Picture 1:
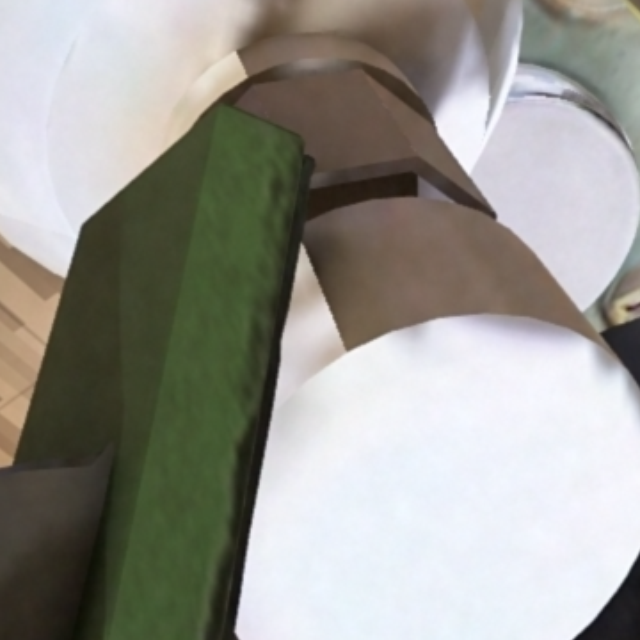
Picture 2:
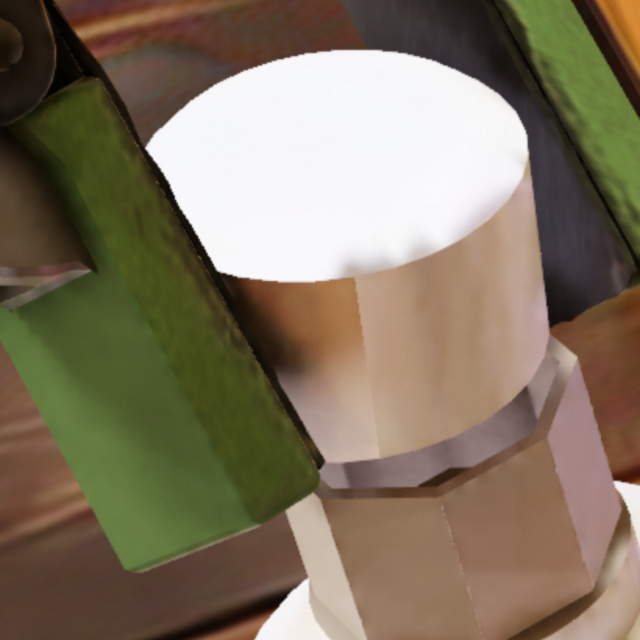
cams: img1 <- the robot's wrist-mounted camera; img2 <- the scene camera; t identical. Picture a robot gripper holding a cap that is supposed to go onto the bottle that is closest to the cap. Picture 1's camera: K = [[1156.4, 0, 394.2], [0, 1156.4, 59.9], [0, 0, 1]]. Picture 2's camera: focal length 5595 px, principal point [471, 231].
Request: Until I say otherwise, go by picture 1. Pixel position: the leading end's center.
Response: [383, 373]

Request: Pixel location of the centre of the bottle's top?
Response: [358, 291]

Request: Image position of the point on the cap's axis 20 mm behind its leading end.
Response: [455, 536]

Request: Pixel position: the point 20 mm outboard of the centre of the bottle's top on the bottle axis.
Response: [438, 453]

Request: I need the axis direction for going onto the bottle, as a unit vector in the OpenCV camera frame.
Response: [-0.32, -0.43, 0.85]

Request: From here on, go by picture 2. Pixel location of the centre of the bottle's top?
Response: [420, 398]

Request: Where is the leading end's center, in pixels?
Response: [355, 345]

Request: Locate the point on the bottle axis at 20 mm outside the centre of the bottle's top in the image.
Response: [361, 213]

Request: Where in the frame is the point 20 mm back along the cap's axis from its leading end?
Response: [327, 149]

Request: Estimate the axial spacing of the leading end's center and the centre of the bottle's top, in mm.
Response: 6.2 mm

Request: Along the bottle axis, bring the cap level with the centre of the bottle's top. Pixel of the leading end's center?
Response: [373, 401]

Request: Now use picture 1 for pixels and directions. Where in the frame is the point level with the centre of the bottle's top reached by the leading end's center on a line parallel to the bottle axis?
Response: [361, 328]

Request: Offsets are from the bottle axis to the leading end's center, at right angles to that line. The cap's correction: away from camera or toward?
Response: Toward the camera.

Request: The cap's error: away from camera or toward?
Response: Away from the camera.

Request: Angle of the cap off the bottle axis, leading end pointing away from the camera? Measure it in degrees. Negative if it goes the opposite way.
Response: 8.1

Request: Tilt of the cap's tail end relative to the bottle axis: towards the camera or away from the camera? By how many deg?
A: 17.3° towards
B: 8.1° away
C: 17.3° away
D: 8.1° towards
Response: D

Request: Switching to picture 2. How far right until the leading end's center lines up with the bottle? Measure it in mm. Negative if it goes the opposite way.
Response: 3.9

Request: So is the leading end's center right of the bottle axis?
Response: No

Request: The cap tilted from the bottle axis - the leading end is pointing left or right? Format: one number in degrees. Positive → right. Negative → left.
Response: -8.1
